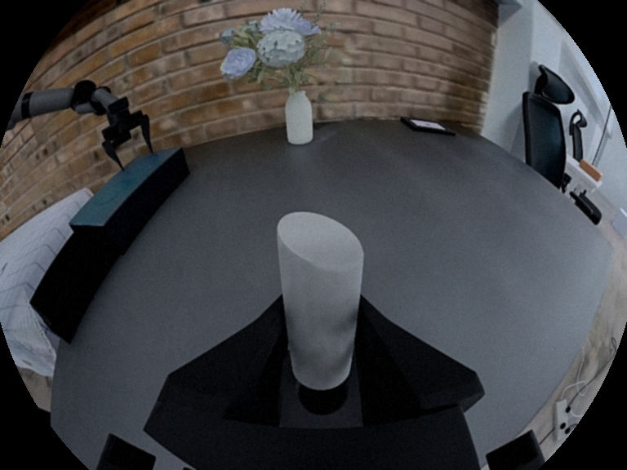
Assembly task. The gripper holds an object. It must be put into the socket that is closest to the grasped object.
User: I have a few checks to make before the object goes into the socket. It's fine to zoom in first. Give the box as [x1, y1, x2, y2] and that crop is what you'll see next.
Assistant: [110, 80, 500, 470]
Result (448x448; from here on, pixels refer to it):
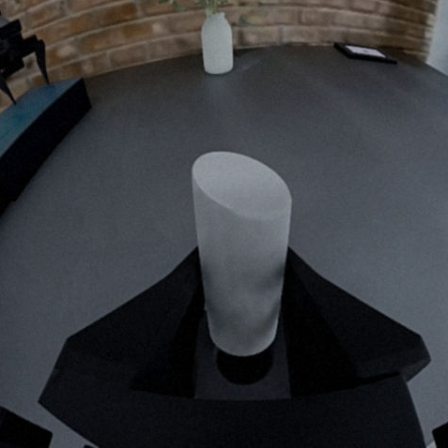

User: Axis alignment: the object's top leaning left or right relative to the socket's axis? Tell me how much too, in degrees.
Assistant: Right, 1°

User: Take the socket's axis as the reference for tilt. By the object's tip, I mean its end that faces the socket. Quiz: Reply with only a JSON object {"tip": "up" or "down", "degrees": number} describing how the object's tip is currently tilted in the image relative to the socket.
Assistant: {"tip": "down", "degrees": 23}

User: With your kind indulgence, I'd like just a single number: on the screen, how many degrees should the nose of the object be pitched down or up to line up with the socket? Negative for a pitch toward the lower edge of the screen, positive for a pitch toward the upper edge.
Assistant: +23°

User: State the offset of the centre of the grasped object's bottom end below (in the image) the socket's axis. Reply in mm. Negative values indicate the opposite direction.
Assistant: -12

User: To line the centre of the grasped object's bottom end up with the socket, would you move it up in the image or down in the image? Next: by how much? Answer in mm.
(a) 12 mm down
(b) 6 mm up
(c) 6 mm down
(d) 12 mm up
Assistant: a

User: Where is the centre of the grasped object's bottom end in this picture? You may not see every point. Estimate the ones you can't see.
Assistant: (242, 330)

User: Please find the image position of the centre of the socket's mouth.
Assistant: (243, 356)

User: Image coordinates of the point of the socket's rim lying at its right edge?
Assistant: (274, 354)

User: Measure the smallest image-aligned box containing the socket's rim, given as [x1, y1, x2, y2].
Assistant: [213, 328, 274, 384]

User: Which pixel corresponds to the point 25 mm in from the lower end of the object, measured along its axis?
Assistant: (243, 299)

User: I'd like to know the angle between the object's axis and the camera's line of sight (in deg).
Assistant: 35°

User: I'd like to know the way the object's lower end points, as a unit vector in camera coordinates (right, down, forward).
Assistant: [0.02, 0.93, 0.36]

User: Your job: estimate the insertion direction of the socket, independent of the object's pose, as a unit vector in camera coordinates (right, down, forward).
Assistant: [0.04, 0.72, 0.69]

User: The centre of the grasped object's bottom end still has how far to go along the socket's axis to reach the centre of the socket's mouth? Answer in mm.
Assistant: Can't tell exactly when looking along the axis: roughly 12 to 29 mm. A look from the side would settle it.

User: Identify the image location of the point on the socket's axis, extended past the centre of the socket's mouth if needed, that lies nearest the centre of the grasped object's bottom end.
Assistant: (243, 352)

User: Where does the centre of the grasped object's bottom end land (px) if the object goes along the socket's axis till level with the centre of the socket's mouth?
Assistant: (243, 336)
